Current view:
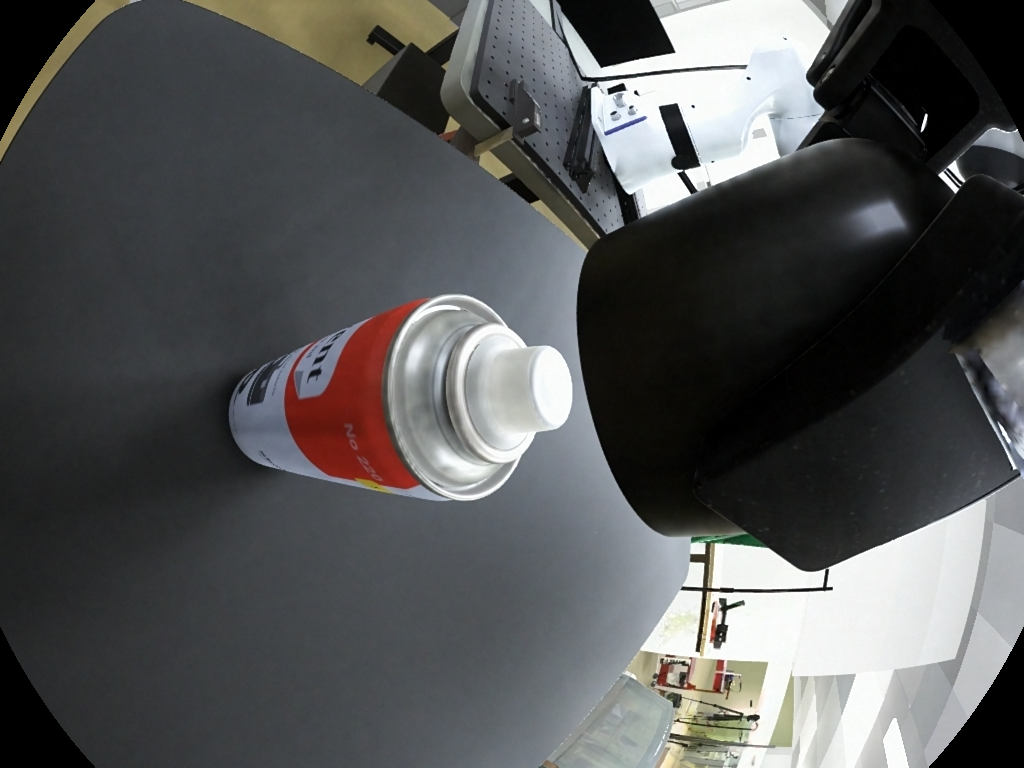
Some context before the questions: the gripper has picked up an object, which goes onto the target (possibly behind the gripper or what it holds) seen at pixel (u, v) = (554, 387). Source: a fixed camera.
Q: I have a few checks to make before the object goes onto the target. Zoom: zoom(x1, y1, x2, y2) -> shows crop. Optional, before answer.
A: zoom(480, 120, 1010, 650)
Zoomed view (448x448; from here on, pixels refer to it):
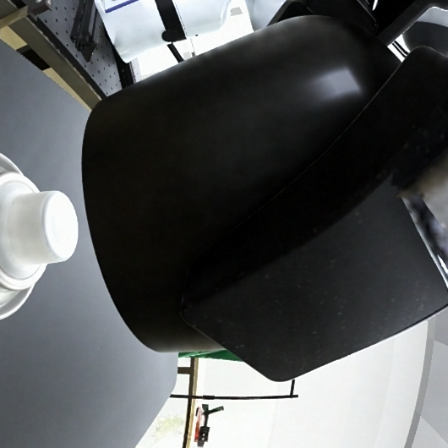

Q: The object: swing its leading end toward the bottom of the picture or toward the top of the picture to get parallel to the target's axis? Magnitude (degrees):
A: Up, 7.2 deg

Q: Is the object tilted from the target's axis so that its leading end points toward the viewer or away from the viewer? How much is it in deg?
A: Away, 9.8 deg

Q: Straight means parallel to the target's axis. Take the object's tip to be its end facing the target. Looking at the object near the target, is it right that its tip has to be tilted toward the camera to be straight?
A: Yes

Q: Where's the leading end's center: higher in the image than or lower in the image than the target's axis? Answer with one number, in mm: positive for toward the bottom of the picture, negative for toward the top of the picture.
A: 0.8

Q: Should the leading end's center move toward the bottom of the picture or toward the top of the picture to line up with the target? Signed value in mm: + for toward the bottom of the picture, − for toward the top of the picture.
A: -0.8

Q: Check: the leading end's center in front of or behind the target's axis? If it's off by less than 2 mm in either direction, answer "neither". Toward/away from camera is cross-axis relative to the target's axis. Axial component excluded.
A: In front

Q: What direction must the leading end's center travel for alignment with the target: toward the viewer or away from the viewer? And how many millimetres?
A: Away, 4.7 mm

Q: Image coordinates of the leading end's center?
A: x=160, y=218

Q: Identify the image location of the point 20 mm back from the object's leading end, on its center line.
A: x=256, y=193

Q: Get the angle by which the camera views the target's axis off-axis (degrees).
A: 60.6 deg

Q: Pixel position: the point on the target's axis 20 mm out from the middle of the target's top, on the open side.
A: x=141, y=217

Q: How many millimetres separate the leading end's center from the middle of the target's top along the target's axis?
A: 25.3 mm

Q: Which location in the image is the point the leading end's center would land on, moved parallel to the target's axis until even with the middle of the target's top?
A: x=53, y=230

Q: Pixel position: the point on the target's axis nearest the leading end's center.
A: x=164, y=214
